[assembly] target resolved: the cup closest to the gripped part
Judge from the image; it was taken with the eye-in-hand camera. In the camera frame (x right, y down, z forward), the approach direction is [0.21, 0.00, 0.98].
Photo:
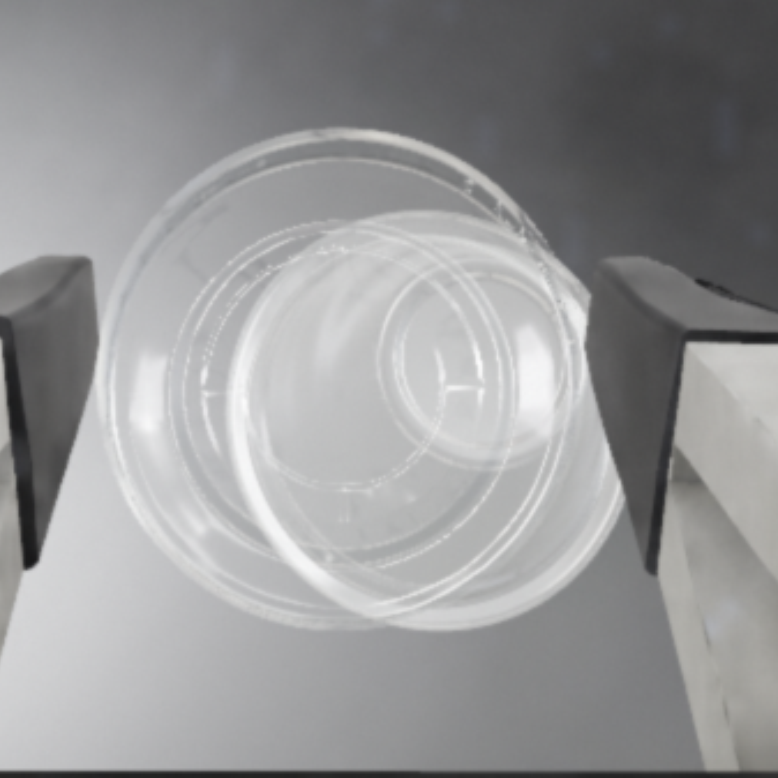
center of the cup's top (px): [423, 422]
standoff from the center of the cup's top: 14 mm
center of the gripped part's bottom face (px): [341, 377]
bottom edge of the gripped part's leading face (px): [341, 629]
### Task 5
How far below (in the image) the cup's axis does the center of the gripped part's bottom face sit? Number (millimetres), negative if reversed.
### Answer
-7
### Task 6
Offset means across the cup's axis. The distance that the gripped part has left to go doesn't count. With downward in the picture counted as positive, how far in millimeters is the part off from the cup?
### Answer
-7 mm
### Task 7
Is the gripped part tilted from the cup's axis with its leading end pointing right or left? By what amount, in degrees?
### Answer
left, 14 degrees
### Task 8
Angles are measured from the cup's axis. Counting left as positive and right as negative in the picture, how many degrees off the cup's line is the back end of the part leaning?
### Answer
-14°
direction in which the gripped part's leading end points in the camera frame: [-0.04, 0.02, 1.00]
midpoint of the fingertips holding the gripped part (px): [343, 348]
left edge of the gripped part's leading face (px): [90, 377]
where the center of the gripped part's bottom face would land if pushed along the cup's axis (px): [376, 350]
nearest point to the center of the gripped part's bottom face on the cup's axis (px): [392, 455]
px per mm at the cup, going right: 9.4
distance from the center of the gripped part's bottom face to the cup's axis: 9 mm
